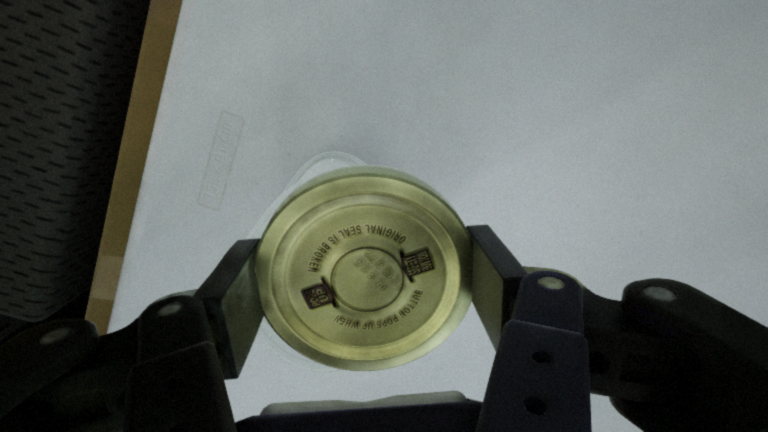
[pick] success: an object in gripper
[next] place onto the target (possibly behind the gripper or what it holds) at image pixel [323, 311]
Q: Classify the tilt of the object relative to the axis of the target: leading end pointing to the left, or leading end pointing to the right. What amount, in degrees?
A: 0°
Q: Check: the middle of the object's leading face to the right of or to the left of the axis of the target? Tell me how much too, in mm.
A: right, 13.9 mm
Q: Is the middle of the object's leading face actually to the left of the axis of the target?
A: no
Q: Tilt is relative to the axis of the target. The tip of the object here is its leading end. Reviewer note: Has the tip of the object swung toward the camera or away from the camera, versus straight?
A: The tip has swung 4° toward the camera.
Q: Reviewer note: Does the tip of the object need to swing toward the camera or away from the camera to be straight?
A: The tip needs to swing 4° away from the camera.
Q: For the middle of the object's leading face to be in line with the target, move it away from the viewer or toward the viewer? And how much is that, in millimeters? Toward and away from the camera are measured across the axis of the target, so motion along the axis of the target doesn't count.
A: away, 32.3 mm
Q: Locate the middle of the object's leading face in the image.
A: [366, 265]
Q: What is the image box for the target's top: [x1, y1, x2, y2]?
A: [251, 245, 393, 372]
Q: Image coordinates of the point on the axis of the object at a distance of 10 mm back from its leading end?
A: [367, 281]
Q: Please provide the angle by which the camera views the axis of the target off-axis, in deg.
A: 30°
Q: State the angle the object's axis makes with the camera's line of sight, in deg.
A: 27°
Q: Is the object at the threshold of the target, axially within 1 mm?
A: no
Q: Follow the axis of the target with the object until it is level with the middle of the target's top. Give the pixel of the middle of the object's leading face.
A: [365, 238]
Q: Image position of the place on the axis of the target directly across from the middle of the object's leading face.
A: [316, 351]
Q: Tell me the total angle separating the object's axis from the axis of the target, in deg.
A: 4°
